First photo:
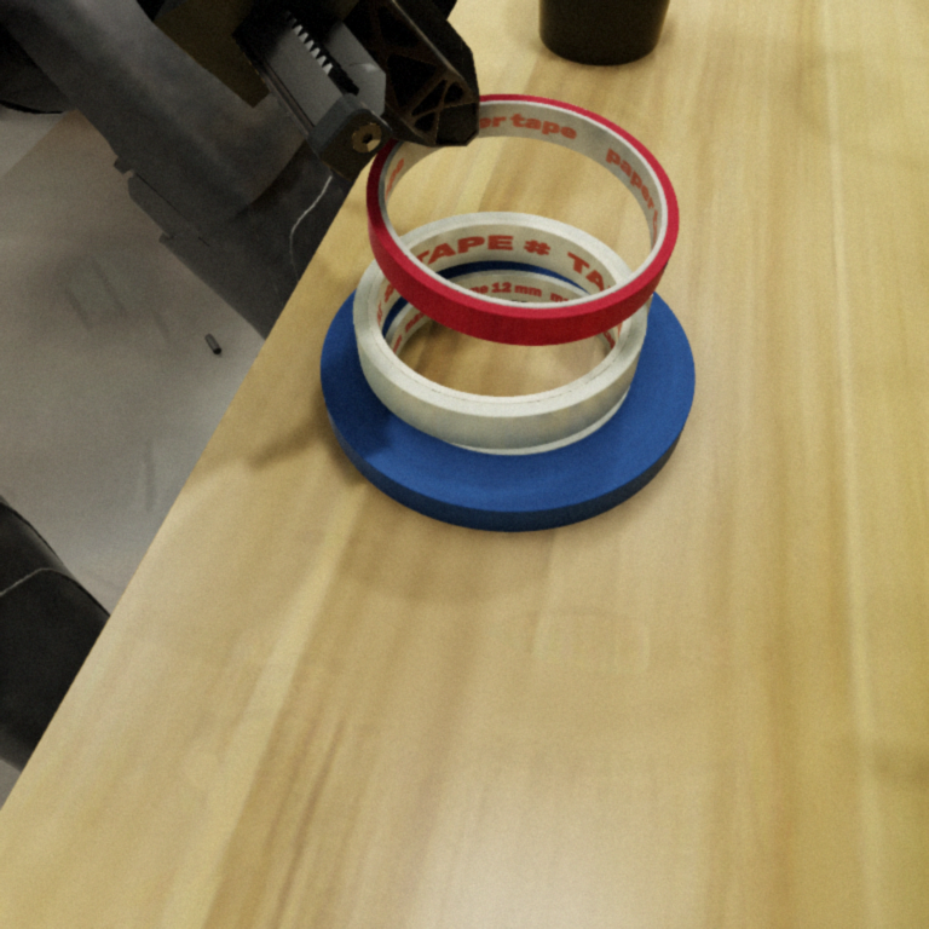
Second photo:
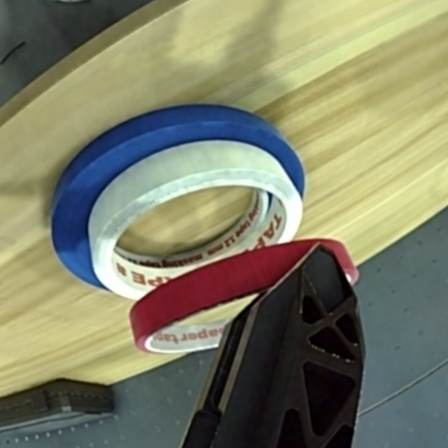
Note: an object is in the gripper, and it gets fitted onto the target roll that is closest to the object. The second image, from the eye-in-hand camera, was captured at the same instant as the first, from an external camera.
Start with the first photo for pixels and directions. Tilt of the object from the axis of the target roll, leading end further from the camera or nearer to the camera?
Further

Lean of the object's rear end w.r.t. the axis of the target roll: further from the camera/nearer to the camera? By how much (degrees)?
6.6 deg nearer

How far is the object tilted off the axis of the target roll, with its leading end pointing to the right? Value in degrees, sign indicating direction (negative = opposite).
-4.6

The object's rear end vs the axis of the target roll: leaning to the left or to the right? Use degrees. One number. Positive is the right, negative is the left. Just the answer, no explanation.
4.6

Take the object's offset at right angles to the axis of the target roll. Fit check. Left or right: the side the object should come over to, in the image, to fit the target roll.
Left

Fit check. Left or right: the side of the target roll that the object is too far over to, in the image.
Right

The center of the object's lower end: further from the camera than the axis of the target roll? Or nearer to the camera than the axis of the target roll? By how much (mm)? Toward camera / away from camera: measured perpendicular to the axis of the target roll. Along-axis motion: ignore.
6 mm further

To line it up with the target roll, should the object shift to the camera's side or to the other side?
the camera's side

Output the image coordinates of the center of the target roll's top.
(503, 301)

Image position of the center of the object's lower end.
(518, 226)

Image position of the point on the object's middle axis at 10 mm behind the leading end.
(523, 199)

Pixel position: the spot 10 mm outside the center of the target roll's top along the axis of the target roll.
(505, 275)

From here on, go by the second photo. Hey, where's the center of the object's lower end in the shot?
(241, 293)

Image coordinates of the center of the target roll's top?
(205, 251)

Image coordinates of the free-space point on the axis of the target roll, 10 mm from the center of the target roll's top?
(213, 271)

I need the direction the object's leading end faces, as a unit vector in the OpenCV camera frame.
[-0.33, -0.76, 0.56]

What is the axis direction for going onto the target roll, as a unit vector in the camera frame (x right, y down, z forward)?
[-0.39, -0.67, 0.64]

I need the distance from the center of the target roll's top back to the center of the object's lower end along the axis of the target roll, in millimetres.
23

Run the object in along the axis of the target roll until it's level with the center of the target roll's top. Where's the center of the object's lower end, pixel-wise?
(220, 245)

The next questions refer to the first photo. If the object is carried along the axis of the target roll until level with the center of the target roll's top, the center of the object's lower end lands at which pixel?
(514, 288)

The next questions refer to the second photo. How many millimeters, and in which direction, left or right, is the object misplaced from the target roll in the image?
7 mm, right
